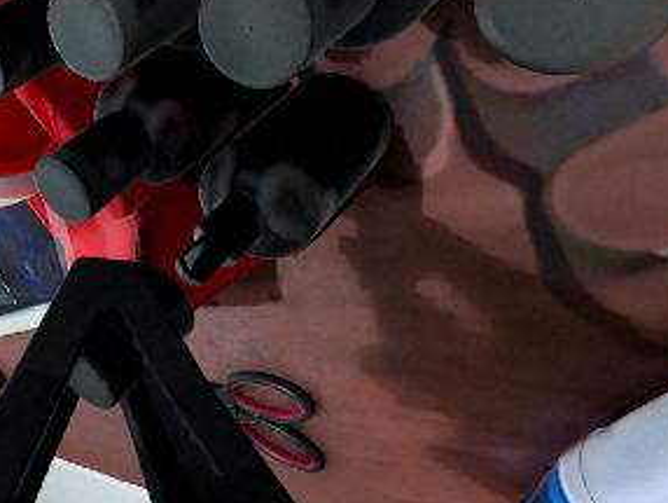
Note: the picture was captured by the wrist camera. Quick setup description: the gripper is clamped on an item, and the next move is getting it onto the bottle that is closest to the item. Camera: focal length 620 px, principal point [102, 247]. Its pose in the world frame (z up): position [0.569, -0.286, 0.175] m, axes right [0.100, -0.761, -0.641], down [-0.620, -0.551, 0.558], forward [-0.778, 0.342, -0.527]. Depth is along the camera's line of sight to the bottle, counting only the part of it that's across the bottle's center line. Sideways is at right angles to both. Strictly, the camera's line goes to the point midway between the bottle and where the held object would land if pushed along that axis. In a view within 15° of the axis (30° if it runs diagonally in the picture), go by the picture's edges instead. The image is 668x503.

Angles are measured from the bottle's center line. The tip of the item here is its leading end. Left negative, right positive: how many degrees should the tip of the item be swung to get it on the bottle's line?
-3.3°
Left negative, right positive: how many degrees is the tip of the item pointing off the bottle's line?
3.3°
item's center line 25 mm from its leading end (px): [89, 363]
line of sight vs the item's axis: 57.5°
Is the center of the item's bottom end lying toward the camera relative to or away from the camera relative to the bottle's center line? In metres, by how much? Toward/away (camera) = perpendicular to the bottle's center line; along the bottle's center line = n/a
away, 0.0003 m
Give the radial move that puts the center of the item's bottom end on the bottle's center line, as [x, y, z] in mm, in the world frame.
[0.3, -0.3, 0.0]
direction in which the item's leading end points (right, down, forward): [0.68, -0.52, 0.52]
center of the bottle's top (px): [189, 271]
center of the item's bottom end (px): [161, 299]
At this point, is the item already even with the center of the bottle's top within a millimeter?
no
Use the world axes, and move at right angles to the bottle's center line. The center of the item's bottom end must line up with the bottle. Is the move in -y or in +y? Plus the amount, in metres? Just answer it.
-y, 0.0003 m
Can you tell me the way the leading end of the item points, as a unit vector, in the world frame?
[-0.02, -0.06, -1.00]
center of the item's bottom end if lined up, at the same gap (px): [162, 299]
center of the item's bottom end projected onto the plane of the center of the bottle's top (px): [188, 271]
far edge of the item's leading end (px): [146, 315]
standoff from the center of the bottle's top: 0.0116 m
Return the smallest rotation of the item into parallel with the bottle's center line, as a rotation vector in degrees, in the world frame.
[3, -1, 0]
